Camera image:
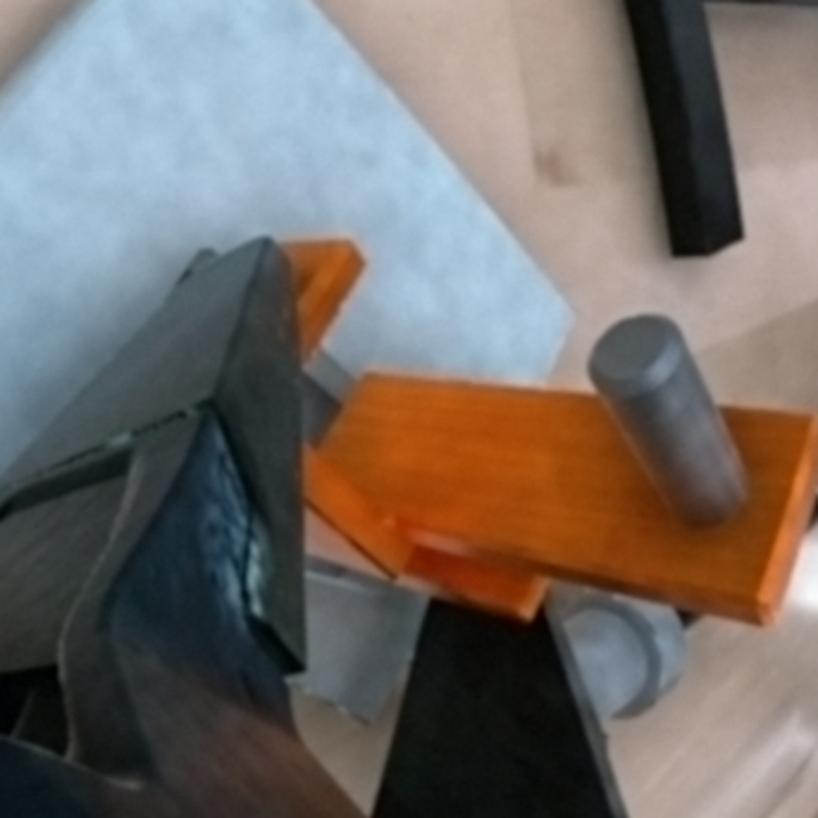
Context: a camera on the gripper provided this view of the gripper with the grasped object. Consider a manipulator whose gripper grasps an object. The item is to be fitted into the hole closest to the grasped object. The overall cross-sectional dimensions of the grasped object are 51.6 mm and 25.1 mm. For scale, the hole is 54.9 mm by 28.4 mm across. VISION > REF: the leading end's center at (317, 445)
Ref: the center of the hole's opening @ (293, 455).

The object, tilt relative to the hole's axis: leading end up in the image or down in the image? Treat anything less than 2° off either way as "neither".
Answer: neither

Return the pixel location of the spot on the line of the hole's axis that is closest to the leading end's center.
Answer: (316, 460)

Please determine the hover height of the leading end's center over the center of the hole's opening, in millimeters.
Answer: 5.2 mm

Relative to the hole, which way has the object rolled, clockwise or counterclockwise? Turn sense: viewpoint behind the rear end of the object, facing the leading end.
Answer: Clockwise

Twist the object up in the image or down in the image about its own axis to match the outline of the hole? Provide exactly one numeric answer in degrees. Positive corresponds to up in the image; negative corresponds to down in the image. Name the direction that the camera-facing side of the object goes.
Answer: -2

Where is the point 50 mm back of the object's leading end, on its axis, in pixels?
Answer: (679, 512)

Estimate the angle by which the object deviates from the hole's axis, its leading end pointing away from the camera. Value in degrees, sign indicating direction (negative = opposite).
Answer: -5

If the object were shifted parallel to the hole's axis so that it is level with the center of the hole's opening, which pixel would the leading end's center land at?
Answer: (293, 440)

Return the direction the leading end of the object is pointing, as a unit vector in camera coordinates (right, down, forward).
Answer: [-0.65, -0.04, 0.76]
